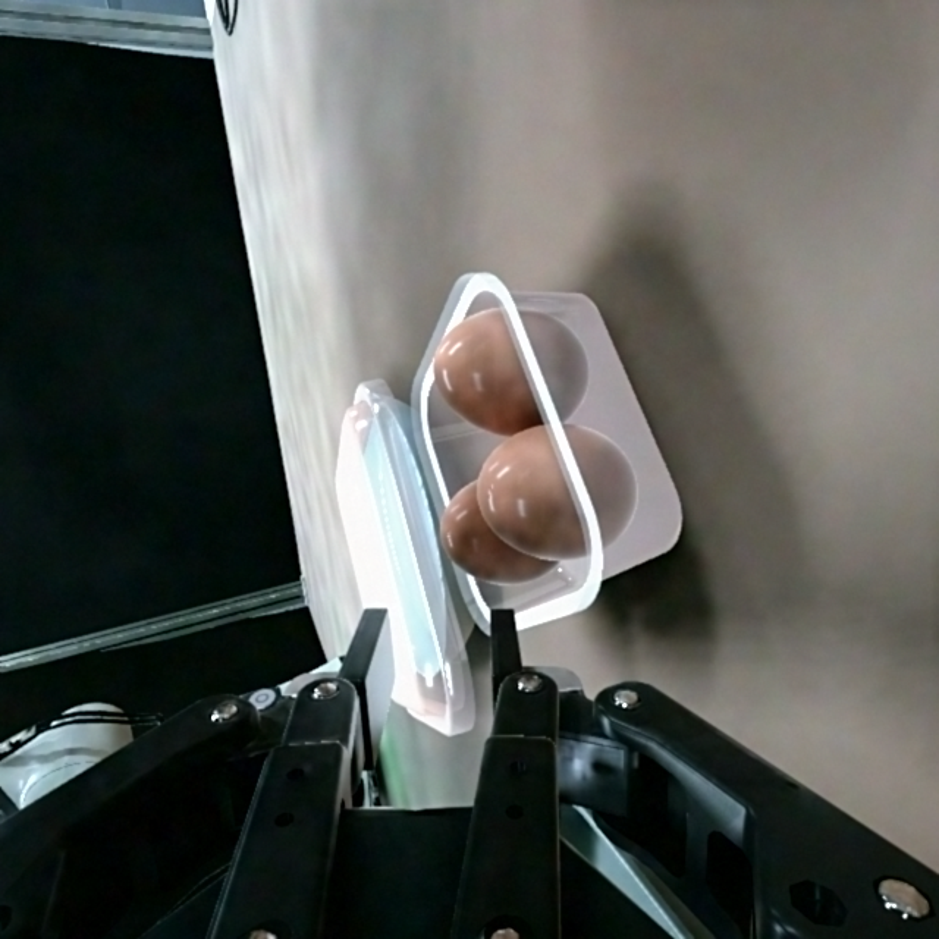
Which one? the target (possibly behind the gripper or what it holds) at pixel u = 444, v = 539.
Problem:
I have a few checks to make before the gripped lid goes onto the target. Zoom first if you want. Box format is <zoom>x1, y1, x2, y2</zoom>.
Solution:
<zoom>180, 320, 640, 780</zoom>
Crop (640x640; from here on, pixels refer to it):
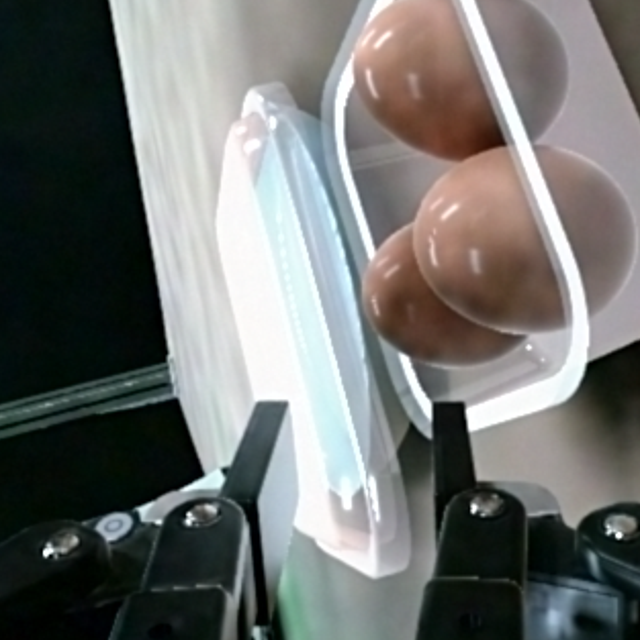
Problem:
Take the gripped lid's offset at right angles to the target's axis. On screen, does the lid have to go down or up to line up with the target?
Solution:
Up
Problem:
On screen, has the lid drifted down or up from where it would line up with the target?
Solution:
Down
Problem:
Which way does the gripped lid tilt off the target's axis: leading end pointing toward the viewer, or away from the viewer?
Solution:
Toward
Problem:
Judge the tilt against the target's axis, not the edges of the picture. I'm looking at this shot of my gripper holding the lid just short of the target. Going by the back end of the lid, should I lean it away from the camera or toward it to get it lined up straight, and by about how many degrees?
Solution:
Toward the camera, 4°
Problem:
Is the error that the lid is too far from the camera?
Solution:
Yes
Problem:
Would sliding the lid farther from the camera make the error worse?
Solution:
Yes
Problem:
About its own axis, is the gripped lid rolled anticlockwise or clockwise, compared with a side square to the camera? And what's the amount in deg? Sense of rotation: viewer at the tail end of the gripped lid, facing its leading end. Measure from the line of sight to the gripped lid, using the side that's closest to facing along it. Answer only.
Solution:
7° anticlockwise
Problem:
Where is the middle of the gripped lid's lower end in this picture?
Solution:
x=310, y=334
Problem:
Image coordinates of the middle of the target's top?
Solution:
x=367, y=304
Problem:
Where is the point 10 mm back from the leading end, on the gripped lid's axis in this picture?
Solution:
x=270, y=345
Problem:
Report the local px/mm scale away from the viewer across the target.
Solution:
1.3
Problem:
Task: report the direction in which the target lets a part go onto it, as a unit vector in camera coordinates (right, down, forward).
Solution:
[0.91, -0.19, 0.38]
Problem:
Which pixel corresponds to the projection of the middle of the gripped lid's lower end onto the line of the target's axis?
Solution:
x=310, y=319
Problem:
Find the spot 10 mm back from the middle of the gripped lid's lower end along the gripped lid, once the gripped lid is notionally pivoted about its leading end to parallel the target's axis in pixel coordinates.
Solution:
x=270, y=345
